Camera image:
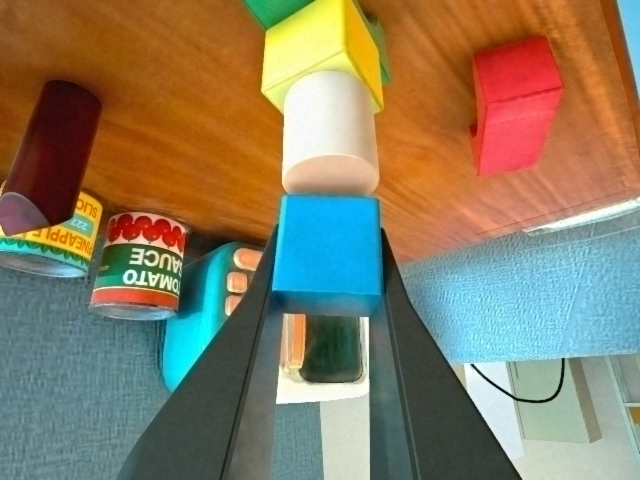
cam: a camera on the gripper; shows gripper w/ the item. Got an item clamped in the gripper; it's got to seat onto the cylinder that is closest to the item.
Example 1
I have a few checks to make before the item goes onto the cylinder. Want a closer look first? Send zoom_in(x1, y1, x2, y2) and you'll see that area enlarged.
zoom_in(190, 90, 450, 350)
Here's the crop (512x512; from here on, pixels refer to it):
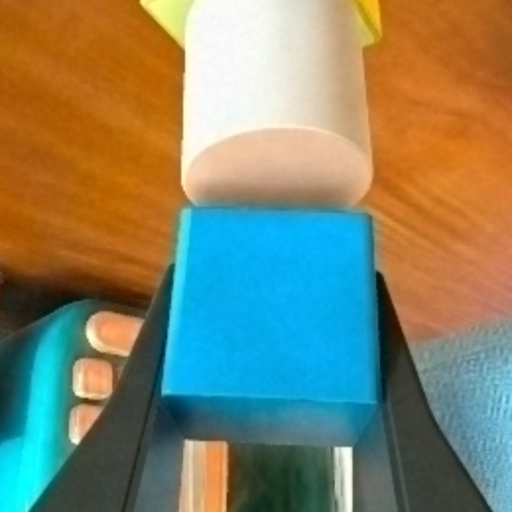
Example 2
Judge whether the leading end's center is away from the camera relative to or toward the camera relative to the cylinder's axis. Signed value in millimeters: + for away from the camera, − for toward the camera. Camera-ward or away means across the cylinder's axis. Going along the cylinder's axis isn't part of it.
14.6
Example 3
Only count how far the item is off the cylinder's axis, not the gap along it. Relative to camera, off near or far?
Far
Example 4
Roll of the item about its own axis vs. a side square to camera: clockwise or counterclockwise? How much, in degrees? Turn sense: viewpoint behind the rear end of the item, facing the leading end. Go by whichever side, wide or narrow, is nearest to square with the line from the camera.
0°
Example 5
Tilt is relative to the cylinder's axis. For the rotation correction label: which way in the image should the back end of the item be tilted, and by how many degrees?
Right, 3°
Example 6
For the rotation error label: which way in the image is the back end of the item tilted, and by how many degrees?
Left, 3°
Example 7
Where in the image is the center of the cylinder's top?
(277, 185)
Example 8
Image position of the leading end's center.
(274, 252)
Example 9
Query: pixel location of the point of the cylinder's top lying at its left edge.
(181, 188)
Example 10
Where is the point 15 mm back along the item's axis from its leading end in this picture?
(271, 336)
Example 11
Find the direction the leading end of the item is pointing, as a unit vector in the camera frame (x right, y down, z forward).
[0.04, -0.91, 0.40]
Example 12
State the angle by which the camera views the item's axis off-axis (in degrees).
63
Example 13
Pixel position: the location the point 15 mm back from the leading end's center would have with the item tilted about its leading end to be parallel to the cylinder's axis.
(277, 337)
